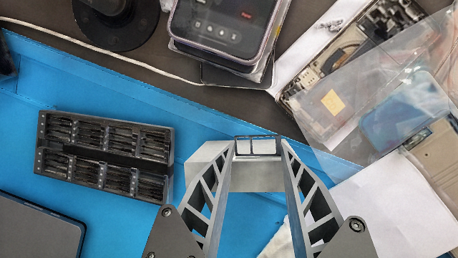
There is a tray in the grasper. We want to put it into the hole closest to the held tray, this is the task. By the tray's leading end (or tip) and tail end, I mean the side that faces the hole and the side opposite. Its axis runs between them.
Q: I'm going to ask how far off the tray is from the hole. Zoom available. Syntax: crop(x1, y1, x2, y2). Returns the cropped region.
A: crop(200, 110, 330, 240)
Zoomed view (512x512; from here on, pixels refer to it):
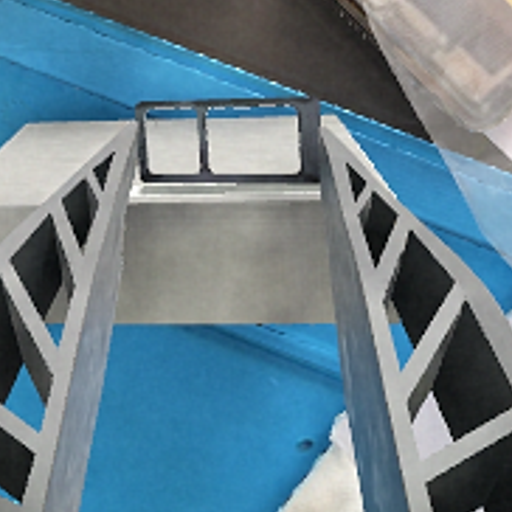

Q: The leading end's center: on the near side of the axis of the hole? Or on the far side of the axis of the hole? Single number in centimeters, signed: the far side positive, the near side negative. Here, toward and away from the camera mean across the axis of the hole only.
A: -1.81

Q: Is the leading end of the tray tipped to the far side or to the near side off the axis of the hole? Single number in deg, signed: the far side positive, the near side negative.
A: -14

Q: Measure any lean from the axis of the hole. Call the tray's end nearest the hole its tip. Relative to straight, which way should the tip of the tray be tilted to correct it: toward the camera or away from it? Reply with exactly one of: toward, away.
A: away

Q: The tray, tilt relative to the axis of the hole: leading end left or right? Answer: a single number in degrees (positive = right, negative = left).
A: 0

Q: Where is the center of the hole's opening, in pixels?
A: (232, 188)

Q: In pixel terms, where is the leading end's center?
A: (230, 185)

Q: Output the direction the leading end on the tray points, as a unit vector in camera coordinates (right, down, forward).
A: [0.02, 0.99, -0.10]

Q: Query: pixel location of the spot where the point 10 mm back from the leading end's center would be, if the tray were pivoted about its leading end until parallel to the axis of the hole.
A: (228, 127)

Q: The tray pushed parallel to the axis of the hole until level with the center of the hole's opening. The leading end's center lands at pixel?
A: (231, 218)
